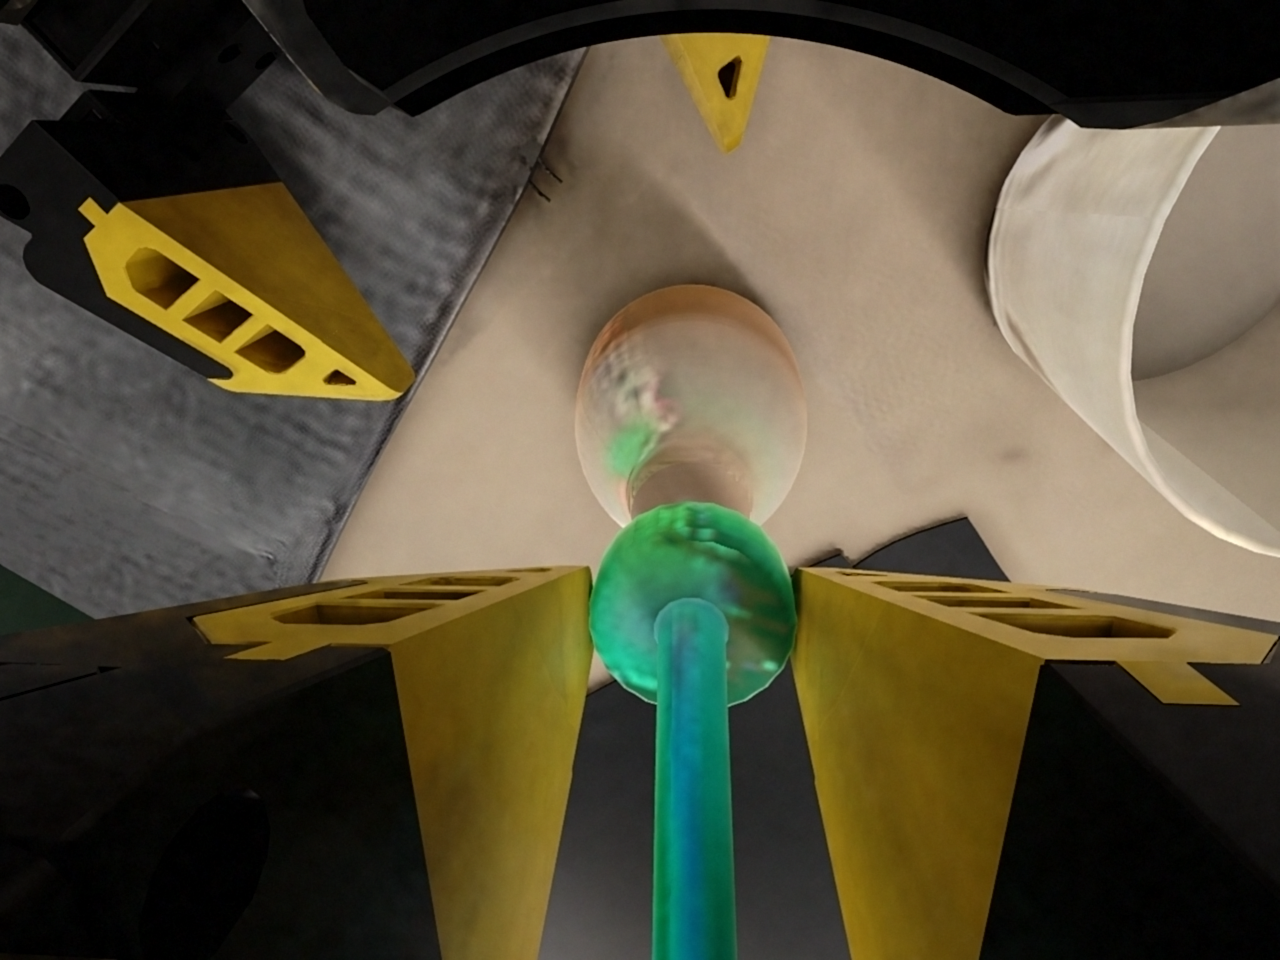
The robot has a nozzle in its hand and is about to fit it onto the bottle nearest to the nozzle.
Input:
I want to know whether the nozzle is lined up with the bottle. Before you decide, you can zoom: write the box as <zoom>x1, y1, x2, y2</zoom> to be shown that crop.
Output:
<zoom>390, 200, 1150, 960</zoom>
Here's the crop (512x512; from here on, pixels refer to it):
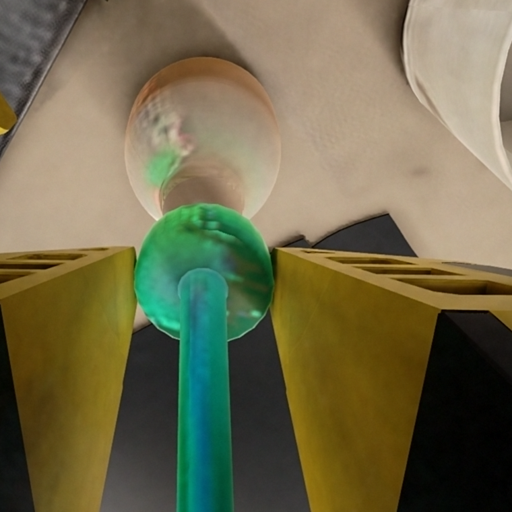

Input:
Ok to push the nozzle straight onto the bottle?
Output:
Not yet. Swing the nozzle's rear end 8 degrees farther from the camera, pivoting on its leading end. Then push it straight on.

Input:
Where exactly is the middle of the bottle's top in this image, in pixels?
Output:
[202, 213]

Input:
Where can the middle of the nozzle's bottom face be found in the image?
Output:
[203, 262]

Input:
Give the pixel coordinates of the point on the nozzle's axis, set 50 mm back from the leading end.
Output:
[200, 437]

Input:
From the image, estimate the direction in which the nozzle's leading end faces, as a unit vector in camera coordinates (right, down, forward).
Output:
[0.09, -0.30, 0.95]

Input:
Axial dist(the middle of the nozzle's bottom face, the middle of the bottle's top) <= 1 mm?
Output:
no

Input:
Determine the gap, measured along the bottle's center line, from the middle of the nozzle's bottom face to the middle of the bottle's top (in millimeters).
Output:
25.2 mm

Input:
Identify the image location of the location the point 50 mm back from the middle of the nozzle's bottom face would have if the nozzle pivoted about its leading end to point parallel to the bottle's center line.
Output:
[205, 472]

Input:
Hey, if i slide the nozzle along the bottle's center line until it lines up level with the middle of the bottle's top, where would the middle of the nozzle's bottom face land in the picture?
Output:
[202, 213]
